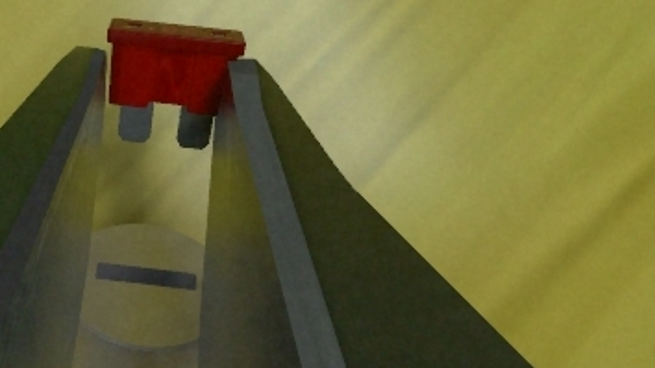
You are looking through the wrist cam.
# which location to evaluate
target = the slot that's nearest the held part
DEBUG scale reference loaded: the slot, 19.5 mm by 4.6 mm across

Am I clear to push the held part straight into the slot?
No. Swing the held part's rear end 5 deg to the far side, pivoting on its leading end. Move the held part 6.1 mm to the far side. Then guide it straight in.
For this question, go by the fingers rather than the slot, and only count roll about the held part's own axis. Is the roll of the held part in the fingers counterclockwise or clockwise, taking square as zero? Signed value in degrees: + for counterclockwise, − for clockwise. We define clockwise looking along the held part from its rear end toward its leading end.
0
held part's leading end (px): (162, 144)
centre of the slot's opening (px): (146, 275)
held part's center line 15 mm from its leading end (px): (173, 58)
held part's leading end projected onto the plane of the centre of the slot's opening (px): (143, 299)
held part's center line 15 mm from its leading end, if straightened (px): (173, 55)
